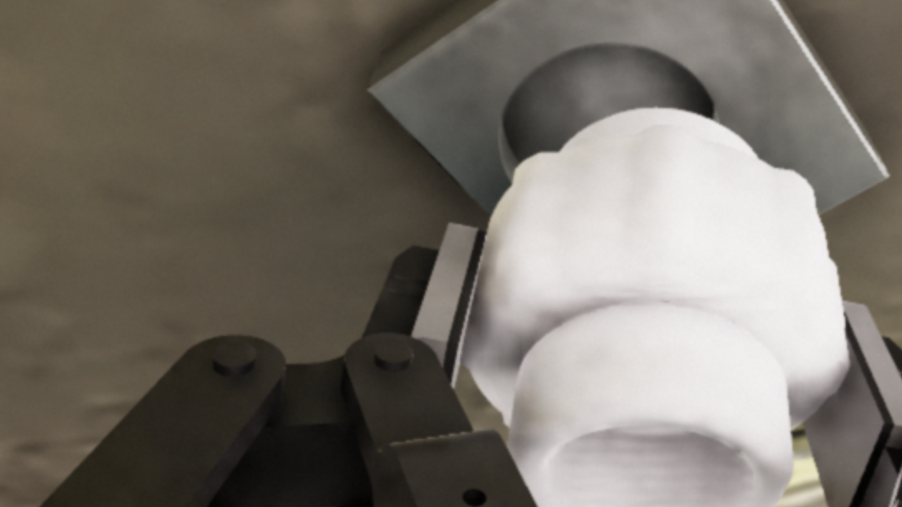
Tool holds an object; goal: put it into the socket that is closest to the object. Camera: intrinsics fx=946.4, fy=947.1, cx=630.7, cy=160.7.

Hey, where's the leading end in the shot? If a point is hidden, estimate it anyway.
[657, 184]
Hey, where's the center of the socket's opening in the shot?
[609, 143]
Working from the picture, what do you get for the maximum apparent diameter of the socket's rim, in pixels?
222 px
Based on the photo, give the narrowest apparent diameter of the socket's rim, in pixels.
188 px
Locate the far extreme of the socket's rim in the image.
[619, 230]
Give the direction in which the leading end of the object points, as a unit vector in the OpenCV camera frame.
[0.04, -0.67, 0.74]
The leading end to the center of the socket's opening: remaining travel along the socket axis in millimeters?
8.3 mm
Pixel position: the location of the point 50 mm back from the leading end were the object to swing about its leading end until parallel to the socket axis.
[681, 368]
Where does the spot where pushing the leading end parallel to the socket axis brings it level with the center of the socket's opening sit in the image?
[654, 161]
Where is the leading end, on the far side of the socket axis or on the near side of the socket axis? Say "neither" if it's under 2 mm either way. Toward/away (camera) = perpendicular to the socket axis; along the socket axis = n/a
far side
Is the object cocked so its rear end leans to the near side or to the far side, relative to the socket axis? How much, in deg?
far side, 8.3 deg
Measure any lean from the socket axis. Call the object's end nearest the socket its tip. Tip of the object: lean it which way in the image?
Left
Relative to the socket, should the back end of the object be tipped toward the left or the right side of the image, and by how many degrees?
Toward the right side, 5.8 degrees
